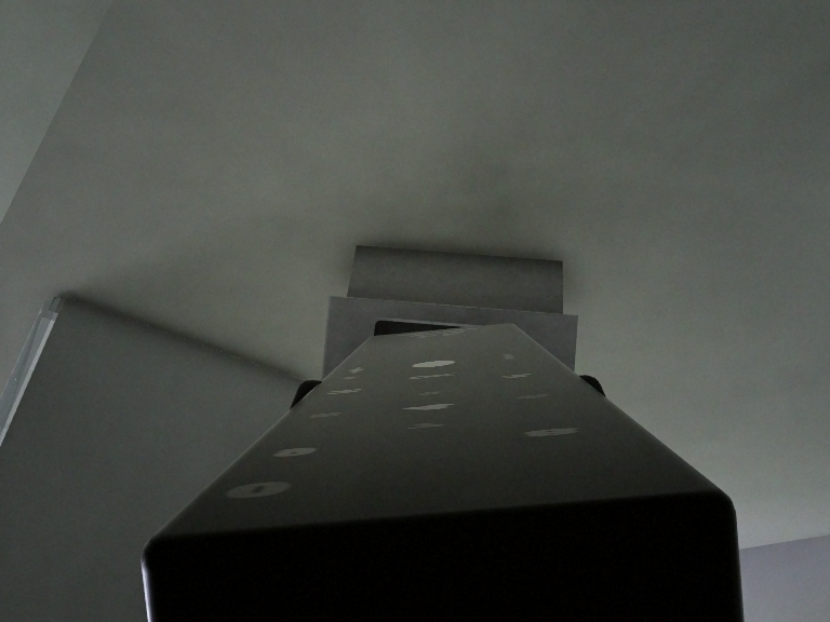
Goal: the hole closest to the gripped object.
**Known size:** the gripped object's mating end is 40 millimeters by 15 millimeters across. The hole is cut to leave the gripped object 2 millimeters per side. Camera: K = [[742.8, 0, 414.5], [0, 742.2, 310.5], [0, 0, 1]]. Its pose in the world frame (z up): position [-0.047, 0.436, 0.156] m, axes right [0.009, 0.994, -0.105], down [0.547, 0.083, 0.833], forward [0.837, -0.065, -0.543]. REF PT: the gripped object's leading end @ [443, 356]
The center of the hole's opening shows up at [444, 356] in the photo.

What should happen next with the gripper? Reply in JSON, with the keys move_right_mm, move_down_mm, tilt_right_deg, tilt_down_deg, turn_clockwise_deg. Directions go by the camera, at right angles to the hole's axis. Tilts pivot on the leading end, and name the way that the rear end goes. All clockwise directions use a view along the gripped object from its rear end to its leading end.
{"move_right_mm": 0.0, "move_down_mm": -0.3, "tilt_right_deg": -1, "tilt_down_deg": -8, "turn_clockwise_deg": 10}

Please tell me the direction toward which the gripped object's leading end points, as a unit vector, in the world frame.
[0.80, -0.03, -0.59]

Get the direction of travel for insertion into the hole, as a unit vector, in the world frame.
[0.88, 0.00, -0.48]

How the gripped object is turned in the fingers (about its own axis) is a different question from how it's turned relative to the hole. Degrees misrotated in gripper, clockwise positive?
-5°

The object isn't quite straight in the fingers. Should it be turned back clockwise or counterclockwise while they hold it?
It should be turned back clockwise, 5 degrees.
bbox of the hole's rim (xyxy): [364, 316, 525, 396]
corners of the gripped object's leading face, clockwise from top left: [367, 336], [514, 322], [519, 377], [373, 390]
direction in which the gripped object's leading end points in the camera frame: [0.04, -0.06, 1.00]
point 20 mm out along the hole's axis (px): [443, 354]

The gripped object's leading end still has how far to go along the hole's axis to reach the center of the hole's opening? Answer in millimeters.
Can't tell exactly from nearly end-on: roughly 5 to 27 mm. A look from the side would help.
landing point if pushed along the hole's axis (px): [444, 357]
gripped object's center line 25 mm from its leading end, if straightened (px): [441, 354]
